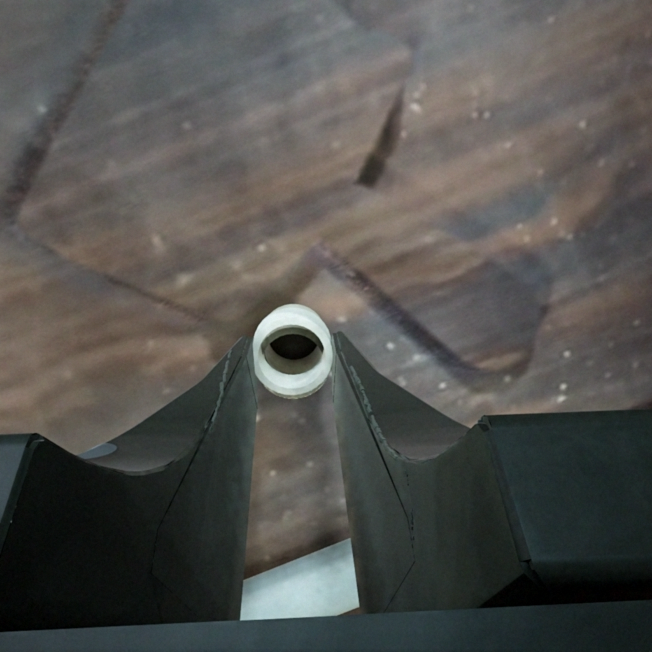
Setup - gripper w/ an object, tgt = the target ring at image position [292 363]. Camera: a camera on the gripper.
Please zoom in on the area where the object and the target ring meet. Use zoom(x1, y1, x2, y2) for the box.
zoom(190, 250, 400, 460)
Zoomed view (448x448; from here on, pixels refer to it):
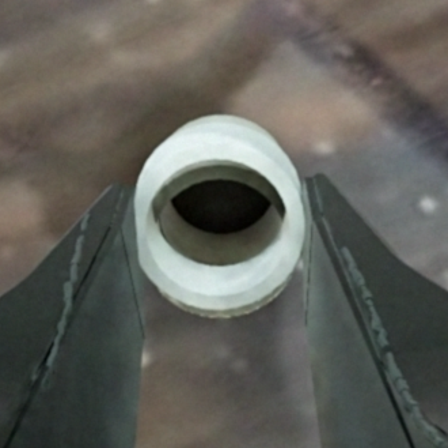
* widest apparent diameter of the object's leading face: 167 px
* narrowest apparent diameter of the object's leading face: 158 px
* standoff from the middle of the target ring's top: 0.23 cm
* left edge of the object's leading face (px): (135, 199)
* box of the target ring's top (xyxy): [138, 163, 301, 317]
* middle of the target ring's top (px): (219, 242)
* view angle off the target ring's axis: 18.7 deg
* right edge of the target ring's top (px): (301, 245)
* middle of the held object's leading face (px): (219, 203)
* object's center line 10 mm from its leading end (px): (217, 227)
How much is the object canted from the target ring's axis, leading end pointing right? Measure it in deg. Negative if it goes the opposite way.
0.3
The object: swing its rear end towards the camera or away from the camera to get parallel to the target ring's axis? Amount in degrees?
0.3 deg towards
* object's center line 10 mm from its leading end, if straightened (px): (218, 227)
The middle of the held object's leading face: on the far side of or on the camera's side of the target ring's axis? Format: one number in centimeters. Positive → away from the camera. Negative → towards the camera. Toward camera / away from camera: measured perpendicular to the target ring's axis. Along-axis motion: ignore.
-0.60
